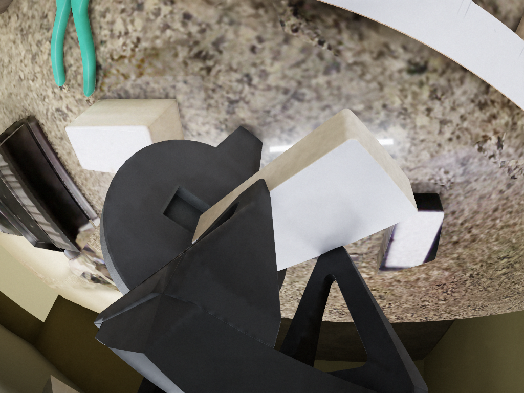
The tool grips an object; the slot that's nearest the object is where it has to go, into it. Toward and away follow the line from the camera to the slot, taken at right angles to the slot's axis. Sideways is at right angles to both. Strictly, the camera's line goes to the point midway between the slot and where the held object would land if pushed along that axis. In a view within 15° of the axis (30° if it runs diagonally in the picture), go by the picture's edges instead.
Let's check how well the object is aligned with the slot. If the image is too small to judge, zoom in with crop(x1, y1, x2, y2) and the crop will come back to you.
crop(60, 60, 380, 380)
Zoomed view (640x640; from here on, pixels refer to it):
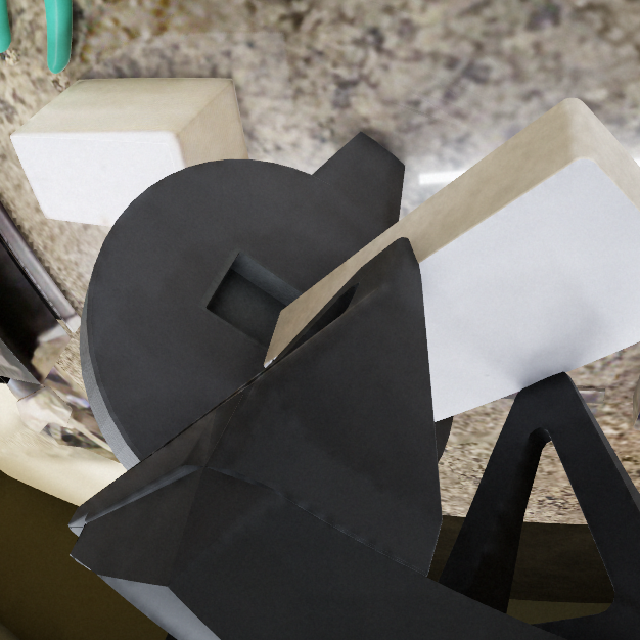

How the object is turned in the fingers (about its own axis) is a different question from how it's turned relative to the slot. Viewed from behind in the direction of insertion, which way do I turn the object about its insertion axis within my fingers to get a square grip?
Clockwise

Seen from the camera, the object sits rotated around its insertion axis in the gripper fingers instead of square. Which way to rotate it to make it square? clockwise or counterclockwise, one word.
clockwise

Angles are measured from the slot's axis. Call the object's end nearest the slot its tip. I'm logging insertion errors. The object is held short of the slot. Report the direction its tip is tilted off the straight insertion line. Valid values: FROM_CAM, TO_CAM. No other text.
TO_CAM

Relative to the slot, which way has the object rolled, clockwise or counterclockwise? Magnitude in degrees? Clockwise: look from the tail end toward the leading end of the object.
counterclockwise, 7°

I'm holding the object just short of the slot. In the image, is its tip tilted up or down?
Up

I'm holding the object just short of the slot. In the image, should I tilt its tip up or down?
Down
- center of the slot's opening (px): [298, 328]
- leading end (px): [339, 377]
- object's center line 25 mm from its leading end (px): [393, 349]
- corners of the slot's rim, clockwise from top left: [239, 251], [379, 344], [360, 404], [205, 307]
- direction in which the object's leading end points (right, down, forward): [-0.65, 0.42, 0.63]
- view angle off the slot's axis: 36°
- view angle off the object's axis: 39°
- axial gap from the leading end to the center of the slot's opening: 5.8 mm
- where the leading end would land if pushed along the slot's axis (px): [330, 383]
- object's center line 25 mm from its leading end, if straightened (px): [388, 347]
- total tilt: 4°
